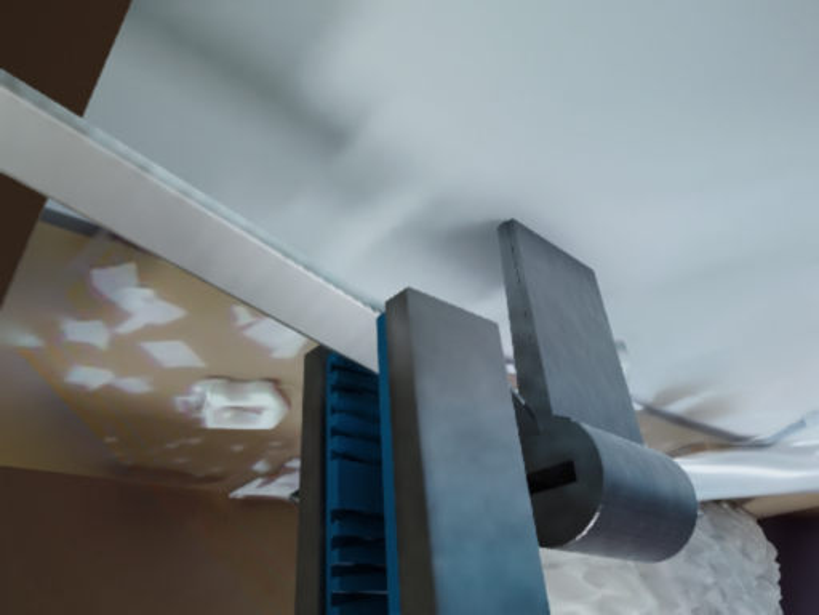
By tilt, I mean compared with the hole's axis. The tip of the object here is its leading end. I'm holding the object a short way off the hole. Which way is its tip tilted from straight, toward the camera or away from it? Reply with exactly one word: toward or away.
toward
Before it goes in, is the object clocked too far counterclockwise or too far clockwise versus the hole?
counterclockwise
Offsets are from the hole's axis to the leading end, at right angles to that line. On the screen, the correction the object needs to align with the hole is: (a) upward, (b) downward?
(b) downward
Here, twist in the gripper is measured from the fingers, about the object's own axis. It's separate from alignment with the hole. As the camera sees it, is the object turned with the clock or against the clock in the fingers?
against
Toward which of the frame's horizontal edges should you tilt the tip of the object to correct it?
Toward the top edge
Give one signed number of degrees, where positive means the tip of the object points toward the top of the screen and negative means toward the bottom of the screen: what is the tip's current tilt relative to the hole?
-9
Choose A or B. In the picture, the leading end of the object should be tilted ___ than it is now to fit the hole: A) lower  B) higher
B
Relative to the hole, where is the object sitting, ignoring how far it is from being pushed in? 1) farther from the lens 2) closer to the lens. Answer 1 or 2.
2
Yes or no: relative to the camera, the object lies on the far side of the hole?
No
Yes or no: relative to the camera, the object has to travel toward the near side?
No
